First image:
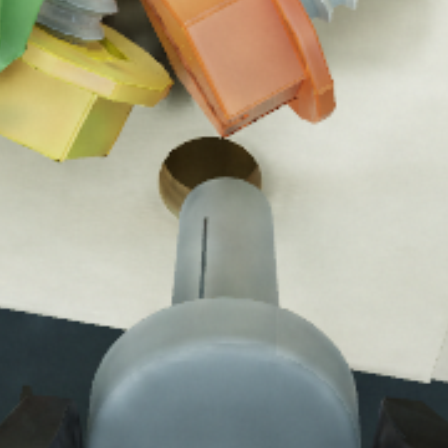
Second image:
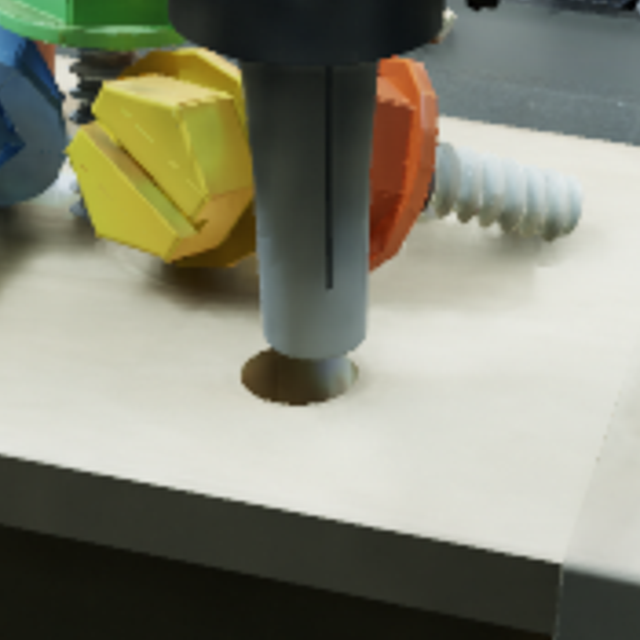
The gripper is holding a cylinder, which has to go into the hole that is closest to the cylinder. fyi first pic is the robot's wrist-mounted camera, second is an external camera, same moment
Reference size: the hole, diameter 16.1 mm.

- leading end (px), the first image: (226, 216)
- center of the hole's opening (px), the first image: (210, 183)
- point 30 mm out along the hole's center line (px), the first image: (208, 287)
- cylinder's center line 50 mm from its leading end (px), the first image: (224, 431)
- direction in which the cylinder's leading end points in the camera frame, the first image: [-0.02, -0.46, 0.89]
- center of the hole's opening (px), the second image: (299, 373)
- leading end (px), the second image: (315, 333)
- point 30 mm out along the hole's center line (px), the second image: (296, 177)
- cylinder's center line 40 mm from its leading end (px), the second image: (309, 56)
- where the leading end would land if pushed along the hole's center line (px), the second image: (316, 380)
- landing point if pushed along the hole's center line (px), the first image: (226, 192)
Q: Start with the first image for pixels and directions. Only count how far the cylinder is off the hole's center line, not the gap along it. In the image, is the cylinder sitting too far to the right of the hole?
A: Yes
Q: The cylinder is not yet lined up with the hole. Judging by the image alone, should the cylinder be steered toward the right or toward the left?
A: Toward the left
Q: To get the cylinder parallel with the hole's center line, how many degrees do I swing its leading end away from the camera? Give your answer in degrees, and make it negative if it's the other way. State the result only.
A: 1
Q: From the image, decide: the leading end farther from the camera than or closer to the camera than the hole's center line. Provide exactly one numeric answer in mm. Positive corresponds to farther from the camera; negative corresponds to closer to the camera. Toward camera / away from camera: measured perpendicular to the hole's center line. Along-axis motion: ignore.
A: 2
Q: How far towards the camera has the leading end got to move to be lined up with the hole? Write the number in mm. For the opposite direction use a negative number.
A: 2
